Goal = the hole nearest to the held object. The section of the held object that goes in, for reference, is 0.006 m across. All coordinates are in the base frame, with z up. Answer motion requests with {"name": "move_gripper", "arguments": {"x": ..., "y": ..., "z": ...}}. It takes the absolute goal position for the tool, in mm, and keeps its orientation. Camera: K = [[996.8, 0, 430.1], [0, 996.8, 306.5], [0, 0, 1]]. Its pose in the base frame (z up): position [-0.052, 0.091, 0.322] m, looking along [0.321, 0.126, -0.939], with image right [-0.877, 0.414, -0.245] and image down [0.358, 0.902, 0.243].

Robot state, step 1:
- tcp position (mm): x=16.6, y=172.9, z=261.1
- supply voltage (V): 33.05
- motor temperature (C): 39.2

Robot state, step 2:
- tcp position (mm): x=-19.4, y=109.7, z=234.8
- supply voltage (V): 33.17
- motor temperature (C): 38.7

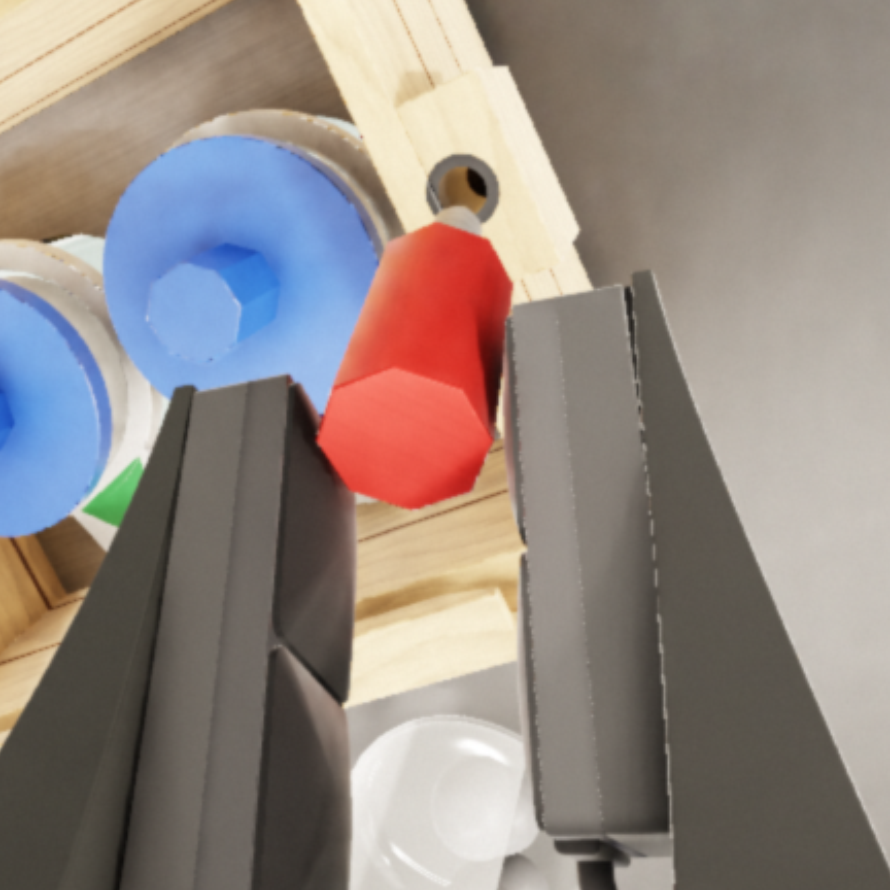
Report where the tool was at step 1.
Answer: x=16.6, y=172.9, z=261.1
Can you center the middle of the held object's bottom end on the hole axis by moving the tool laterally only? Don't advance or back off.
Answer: {"name": "move_gripper", "arguments": {"x": -15.4, "y": 107.8, "z": 234.8}}
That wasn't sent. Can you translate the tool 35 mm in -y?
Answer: {"name": "move_gripper", "arguments": {"x": -19.4, "y": 74.7, "z": 234.8}}
